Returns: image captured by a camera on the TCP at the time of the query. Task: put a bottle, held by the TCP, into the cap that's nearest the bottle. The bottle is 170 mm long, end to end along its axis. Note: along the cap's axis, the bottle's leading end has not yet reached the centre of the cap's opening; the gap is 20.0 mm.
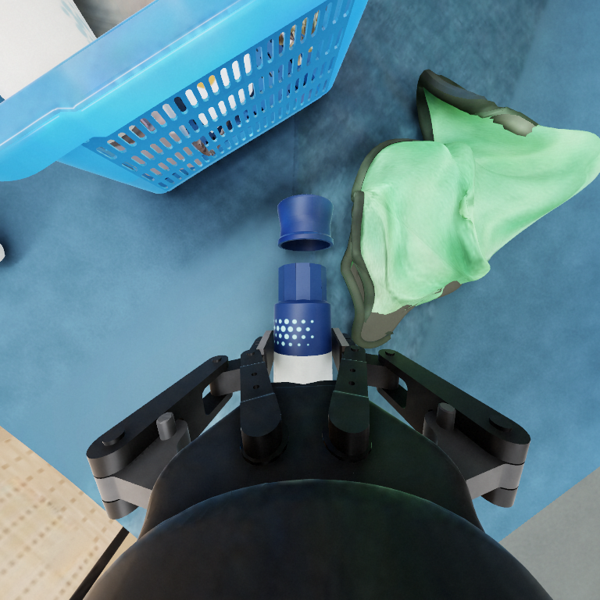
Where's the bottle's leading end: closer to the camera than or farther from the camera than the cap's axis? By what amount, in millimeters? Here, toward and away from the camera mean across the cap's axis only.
Unclear from this view: probably between 10.0 mm closer and 6.0 mm farther. A closer look or another angle would help.
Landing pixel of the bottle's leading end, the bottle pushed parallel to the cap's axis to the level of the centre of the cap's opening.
[301, 246]
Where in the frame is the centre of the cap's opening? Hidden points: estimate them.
[305, 246]
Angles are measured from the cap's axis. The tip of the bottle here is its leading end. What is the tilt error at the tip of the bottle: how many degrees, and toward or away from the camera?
8° away from the camera
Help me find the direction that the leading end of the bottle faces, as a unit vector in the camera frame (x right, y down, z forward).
[-0.01, -1.00, 0.07]
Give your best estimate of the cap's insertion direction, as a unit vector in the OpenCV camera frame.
[-0.01, -1.00, -0.07]
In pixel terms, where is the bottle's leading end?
[302, 269]
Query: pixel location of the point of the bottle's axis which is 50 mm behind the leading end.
[302, 326]
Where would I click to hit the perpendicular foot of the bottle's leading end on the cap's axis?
[305, 269]
